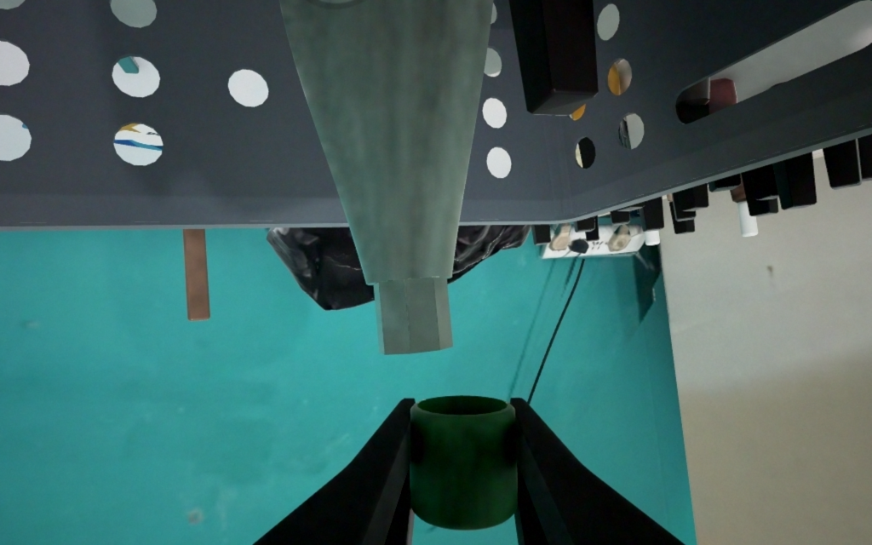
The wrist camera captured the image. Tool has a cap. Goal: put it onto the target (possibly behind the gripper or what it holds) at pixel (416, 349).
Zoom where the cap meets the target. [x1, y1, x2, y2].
[330, 260, 590, 520]
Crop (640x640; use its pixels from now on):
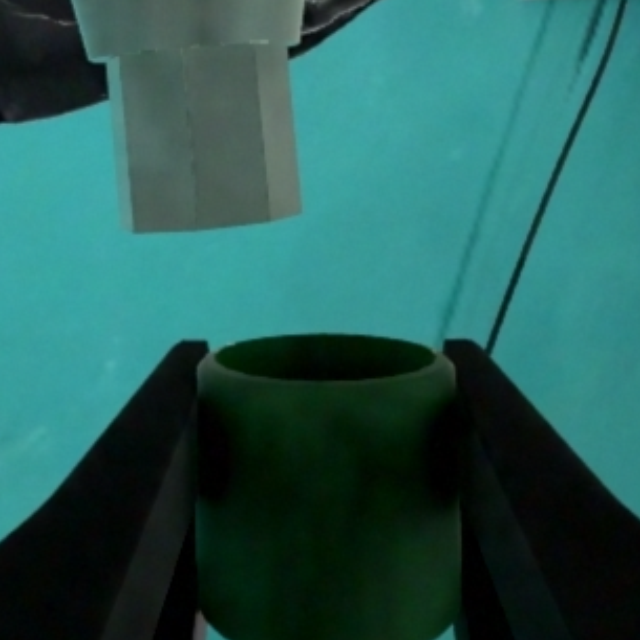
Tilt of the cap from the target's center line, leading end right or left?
Right
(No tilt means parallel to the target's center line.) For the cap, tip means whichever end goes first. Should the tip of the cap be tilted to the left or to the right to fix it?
The tip should be tilted to the left.
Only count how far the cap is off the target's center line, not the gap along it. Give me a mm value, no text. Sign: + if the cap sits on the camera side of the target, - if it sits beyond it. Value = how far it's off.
11.6
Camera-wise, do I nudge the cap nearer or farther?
farther
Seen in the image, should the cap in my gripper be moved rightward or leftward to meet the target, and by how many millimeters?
Leftward, 9.4 mm
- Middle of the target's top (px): x=210, y=221
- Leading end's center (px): x=324, y=354
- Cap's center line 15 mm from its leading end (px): x=327, y=528
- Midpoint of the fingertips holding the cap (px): x=325, y=389
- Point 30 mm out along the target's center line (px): x=238, y=532
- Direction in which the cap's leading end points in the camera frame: [-0.01, -1.00, 0.06]
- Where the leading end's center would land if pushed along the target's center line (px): x=312, y=223
